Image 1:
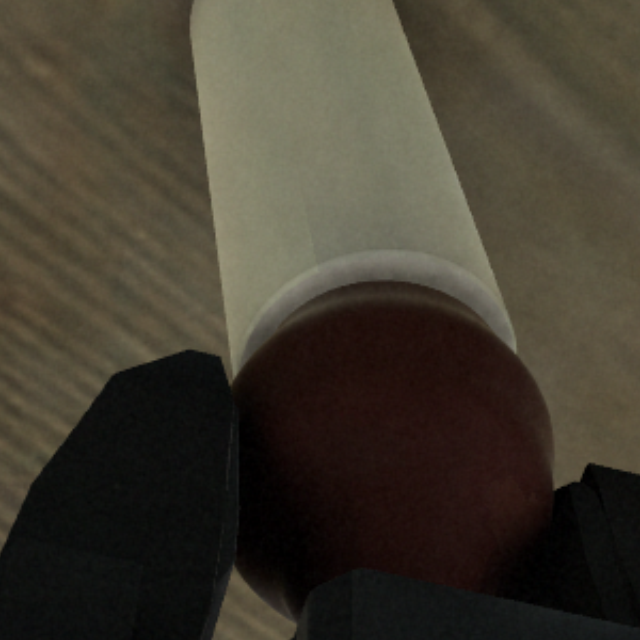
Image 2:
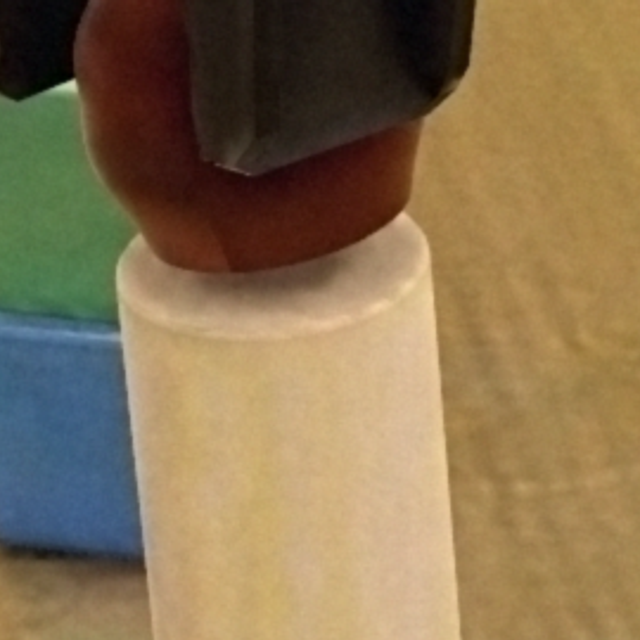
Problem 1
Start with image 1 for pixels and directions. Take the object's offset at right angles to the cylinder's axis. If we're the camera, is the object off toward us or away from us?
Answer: toward us
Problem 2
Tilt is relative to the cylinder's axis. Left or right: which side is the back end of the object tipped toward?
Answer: Left
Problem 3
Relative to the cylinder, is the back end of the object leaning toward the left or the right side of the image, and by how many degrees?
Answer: Toward the left side, 8 degrees
